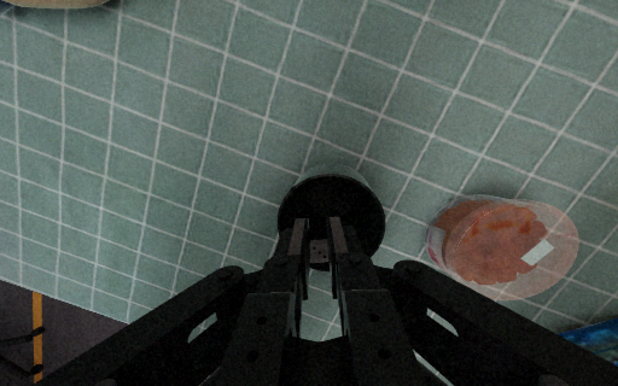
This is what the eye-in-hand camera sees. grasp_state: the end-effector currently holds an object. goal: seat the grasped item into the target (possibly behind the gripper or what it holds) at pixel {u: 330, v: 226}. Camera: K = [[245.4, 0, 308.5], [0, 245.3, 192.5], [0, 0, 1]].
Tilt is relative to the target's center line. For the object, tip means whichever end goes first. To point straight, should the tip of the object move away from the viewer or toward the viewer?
toward

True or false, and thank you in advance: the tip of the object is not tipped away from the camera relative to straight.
False

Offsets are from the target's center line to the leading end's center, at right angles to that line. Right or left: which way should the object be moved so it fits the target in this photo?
right

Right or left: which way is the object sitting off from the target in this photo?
left
